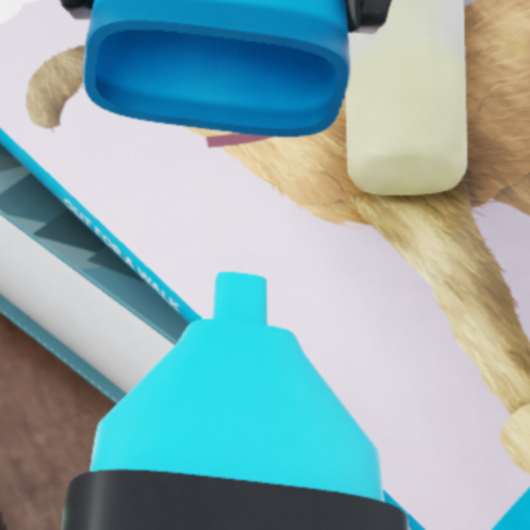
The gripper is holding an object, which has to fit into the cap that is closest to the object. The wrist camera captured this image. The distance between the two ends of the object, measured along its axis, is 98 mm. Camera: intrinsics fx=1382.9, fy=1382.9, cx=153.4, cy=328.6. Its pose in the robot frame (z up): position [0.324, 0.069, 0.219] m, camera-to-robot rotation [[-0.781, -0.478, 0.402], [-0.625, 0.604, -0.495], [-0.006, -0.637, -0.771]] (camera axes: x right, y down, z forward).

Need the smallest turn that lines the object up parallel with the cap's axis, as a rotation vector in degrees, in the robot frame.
[2, 1, 0]
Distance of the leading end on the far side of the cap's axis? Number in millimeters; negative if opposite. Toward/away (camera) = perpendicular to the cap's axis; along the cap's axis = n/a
0.4
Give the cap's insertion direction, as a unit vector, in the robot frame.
[0.57, -0.82, 0.02]
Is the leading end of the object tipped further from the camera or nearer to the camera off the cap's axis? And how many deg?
nearer, 2°
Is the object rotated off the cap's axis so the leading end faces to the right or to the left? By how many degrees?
0°
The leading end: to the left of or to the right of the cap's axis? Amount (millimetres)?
right, 3.4 mm
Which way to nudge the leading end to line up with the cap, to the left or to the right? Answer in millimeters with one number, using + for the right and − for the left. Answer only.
-3.4
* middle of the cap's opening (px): [214, 80]
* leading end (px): [241, 273]
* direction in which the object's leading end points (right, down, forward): [0.06, -0.80, 0.59]
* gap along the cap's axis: 25.5 mm
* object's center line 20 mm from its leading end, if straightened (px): [233, 458]
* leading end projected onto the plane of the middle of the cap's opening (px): [248, 85]
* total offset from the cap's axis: 3.5 mm
